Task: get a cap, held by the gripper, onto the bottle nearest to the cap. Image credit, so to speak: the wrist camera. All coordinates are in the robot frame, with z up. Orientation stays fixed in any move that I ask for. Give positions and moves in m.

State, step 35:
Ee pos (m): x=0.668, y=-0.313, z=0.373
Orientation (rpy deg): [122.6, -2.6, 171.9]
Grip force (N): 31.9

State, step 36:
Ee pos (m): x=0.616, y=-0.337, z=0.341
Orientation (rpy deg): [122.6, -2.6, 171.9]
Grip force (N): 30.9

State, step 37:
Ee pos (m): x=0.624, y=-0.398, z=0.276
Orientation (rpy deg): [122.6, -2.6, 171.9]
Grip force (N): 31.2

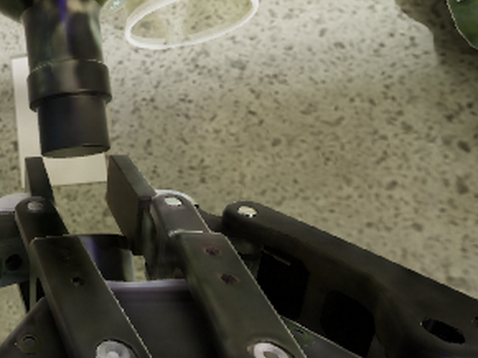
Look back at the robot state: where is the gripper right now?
x=0.624, y=-0.398, z=0.276
